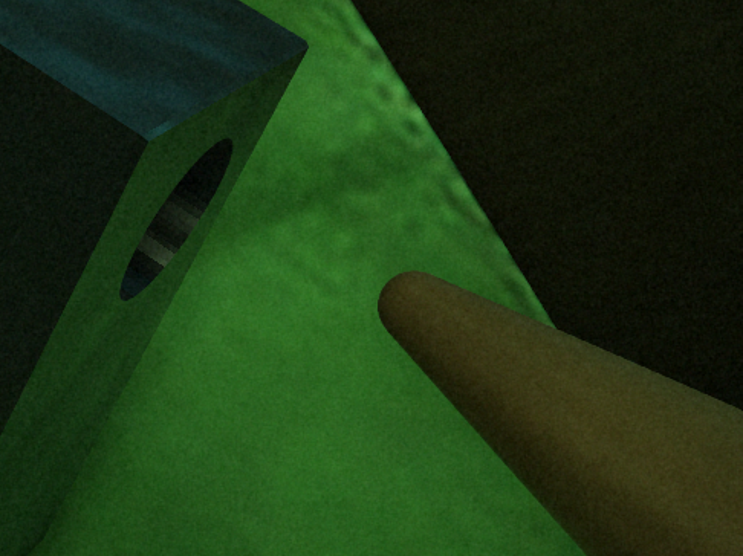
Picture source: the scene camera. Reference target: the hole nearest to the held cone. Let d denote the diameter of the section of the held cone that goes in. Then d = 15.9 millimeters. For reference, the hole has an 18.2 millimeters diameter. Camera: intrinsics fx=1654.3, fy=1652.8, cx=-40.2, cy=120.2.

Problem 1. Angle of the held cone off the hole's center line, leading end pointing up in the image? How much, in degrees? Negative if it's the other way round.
+3.4
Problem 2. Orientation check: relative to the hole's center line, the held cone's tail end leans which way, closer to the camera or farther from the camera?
farther
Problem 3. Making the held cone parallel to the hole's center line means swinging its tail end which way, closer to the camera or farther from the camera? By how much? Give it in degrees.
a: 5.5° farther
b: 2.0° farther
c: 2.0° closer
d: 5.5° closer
d
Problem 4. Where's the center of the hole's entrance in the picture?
(177, 220)
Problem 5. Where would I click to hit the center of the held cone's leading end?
(384, 284)
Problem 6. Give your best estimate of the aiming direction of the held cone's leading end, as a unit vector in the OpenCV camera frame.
[-0.77, -0.59, 0.24]
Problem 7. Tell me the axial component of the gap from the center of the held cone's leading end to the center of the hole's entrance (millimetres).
19 mm
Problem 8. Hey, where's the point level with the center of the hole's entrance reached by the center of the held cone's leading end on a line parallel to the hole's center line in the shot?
(208, 170)
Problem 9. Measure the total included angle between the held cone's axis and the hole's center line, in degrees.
6.5°
